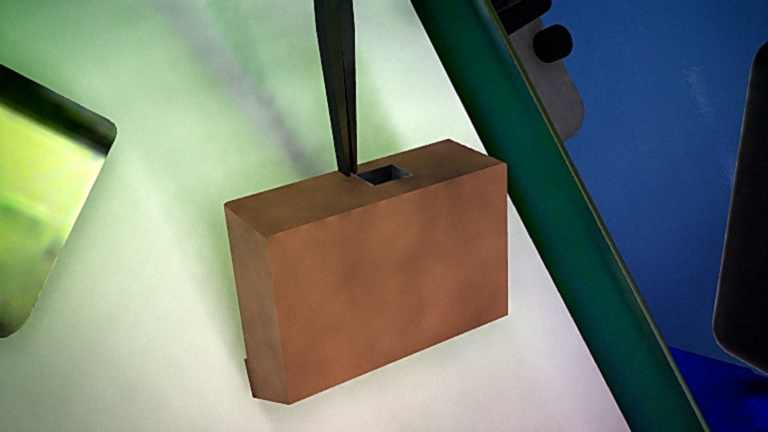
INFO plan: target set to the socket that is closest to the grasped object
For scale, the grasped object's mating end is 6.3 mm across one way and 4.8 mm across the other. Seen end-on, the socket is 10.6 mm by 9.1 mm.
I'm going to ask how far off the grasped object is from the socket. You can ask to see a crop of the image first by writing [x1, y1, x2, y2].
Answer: [260, 40, 470, 250]
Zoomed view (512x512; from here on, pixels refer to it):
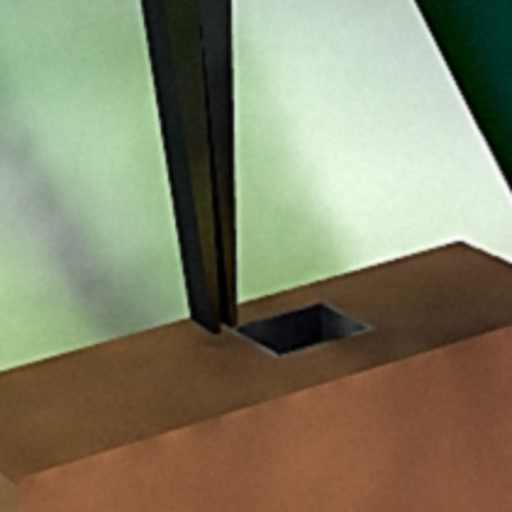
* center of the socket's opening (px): (300, 328)
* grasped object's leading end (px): (214, 323)
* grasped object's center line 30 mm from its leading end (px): (189, 39)
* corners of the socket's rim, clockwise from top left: (233, 329), (319, 303), (368, 328), (279, 355)
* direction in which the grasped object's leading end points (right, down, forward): [0.06, 0.88, 0.47]
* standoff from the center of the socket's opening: 1.7 mm
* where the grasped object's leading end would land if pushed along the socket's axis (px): (215, 338)
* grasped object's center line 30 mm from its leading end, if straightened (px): (188, 33)

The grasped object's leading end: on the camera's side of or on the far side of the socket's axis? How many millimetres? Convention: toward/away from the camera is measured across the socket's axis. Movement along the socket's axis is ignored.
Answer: camera's side, 0.8 mm

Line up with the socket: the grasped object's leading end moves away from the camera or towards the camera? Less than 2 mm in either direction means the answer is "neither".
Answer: neither

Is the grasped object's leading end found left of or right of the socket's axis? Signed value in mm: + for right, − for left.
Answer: -8.7

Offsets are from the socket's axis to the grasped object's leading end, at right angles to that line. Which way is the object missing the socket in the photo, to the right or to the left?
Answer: It's missing it to the left.

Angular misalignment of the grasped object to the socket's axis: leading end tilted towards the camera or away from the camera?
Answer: away

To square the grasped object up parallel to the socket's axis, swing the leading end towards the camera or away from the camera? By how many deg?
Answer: towards, 3.8°
